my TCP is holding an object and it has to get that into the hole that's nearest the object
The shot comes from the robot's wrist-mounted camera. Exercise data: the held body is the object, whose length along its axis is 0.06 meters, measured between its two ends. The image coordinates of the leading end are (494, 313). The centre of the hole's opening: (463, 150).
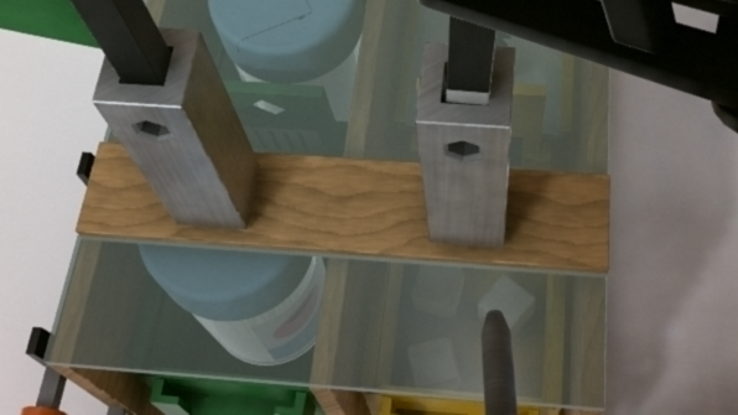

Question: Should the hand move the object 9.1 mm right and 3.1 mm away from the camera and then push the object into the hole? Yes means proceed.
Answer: No. That move goes the wrong way. Swing the object's tail end 6.0 degrees left and 18.3 degrees away from the camera, pivoting on its leading end. Shift the object 9.1 mm left and 3.1 mm away from the camera. Then slide it straight in.

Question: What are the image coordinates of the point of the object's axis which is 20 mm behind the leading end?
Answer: (500, 402)

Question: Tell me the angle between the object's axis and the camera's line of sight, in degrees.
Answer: 54.4 degrees

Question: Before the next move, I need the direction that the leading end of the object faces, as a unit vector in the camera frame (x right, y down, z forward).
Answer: [-0.01, -0.70, 0.71]

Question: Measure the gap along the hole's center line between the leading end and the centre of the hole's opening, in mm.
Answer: 37.2 mm

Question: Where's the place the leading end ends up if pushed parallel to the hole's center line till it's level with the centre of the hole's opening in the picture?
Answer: (505, 147)

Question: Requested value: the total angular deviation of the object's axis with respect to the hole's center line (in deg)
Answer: 19.2 degrees
